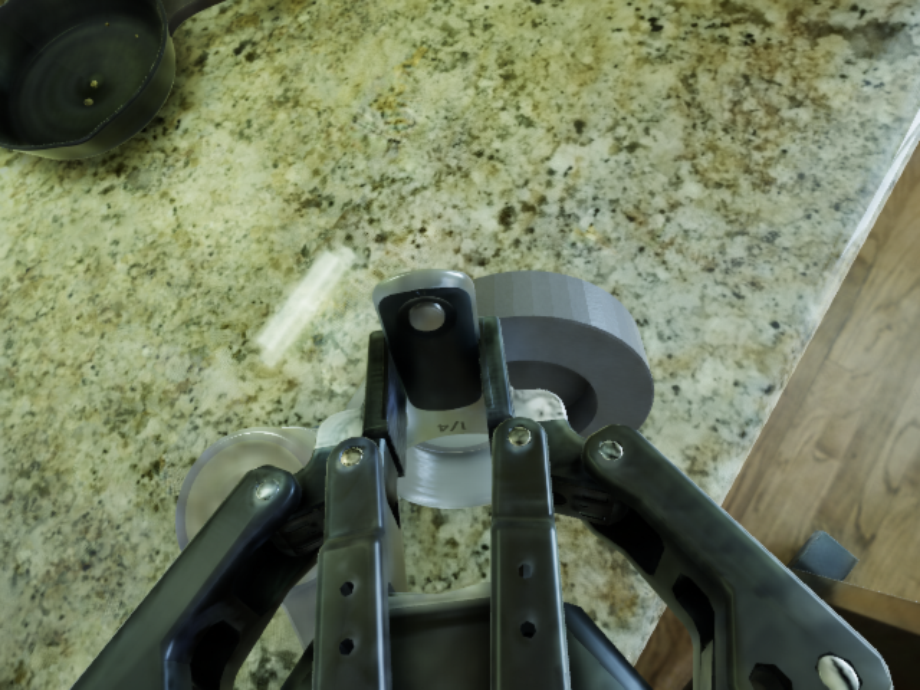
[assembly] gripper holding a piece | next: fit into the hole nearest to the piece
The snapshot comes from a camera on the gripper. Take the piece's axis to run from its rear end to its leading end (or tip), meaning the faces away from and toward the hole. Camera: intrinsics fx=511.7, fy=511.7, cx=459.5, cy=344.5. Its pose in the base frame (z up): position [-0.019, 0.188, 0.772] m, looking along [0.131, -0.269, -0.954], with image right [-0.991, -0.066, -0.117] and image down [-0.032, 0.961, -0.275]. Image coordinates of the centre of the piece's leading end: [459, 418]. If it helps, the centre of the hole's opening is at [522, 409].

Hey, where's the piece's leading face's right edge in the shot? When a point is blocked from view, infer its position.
[523, 413]
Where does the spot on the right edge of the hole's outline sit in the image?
[597, 409]
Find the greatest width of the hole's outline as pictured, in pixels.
148 px
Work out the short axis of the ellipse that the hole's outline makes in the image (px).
89 px
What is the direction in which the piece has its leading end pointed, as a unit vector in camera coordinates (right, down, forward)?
[-0.06, -0.74, 0.67]
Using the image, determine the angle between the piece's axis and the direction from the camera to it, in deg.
56°
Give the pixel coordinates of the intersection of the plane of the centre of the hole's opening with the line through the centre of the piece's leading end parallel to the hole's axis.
[459, 402]
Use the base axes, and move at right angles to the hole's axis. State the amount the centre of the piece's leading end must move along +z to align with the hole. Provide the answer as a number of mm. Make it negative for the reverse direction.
-6
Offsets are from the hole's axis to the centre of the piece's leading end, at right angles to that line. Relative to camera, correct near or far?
Far
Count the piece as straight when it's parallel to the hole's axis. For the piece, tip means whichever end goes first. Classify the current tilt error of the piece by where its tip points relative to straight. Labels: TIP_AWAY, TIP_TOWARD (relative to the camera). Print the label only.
TIP_TOWARD
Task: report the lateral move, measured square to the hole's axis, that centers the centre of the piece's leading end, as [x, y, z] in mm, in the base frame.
[-26.6, 0.8, -5.6]
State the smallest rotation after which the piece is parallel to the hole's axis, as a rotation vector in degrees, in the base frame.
[2, 3, -5]
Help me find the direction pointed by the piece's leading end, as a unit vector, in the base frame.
[0.17, -0.89, -0.43]
